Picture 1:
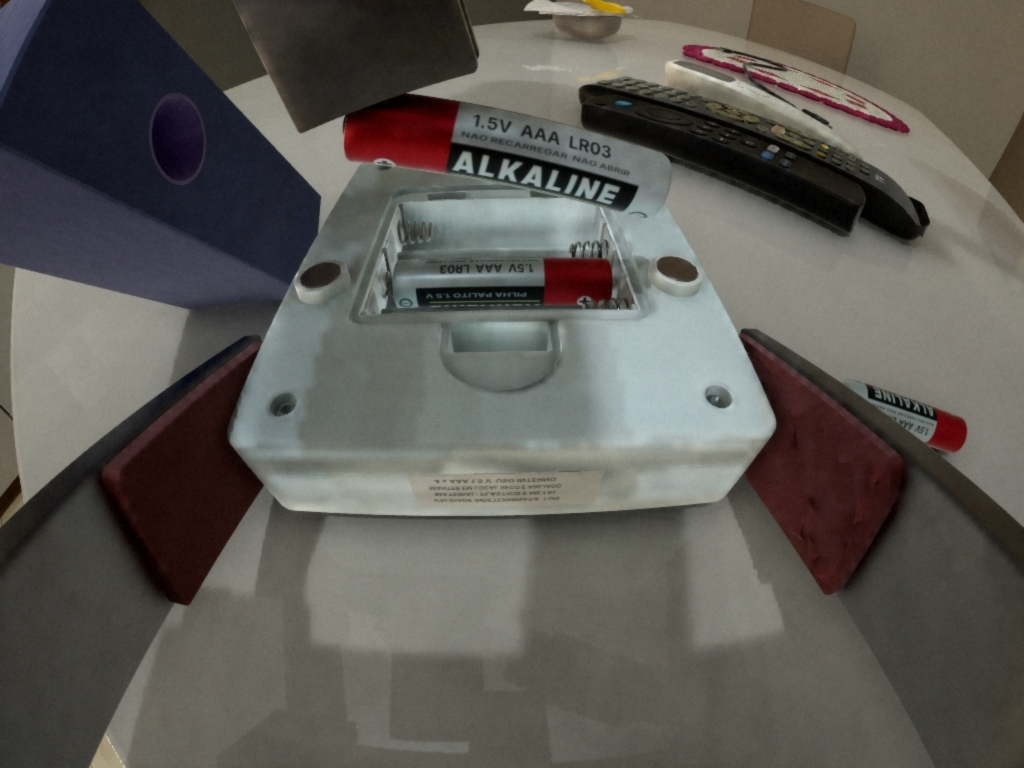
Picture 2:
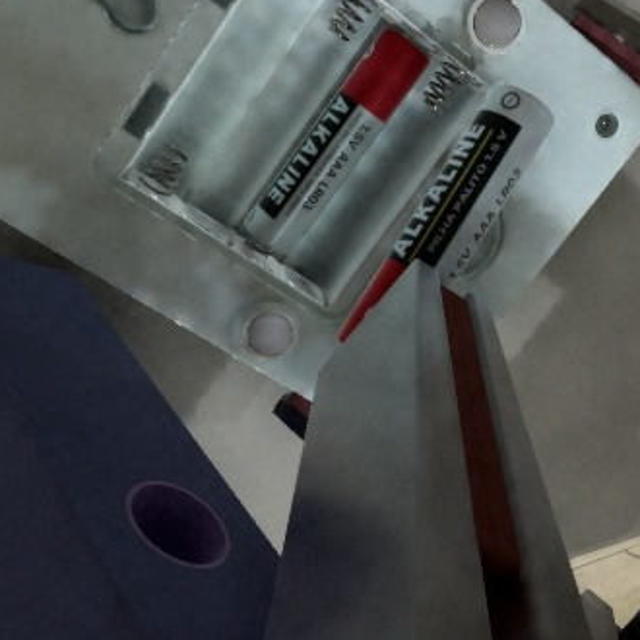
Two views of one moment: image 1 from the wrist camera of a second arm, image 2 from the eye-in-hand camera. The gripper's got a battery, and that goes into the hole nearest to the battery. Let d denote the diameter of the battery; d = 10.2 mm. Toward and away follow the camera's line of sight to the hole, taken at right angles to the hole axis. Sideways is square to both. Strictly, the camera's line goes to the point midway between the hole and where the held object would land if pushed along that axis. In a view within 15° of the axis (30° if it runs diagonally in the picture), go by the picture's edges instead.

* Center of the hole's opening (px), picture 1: [179, 138]
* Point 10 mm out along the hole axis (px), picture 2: [219, 468]
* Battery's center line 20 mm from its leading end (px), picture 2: [436, 244]
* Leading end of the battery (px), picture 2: [361, 364]
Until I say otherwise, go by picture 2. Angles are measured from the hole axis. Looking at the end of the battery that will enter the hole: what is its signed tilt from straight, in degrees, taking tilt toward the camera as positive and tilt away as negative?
13°
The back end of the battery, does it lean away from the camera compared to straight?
Yes
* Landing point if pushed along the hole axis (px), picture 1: [156, 167]
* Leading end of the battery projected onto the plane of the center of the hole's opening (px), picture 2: [230, 540]
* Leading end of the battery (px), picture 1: [345, 123]
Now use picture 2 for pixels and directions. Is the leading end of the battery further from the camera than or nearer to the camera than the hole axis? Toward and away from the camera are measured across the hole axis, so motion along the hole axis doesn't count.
Further
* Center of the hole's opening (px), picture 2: [179, 522]
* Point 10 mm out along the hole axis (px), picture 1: [226, 124]
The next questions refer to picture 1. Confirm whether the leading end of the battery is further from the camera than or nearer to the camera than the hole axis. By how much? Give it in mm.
7.6 mm nearer
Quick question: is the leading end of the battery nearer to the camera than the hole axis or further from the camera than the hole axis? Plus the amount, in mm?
7.6 mm nearer
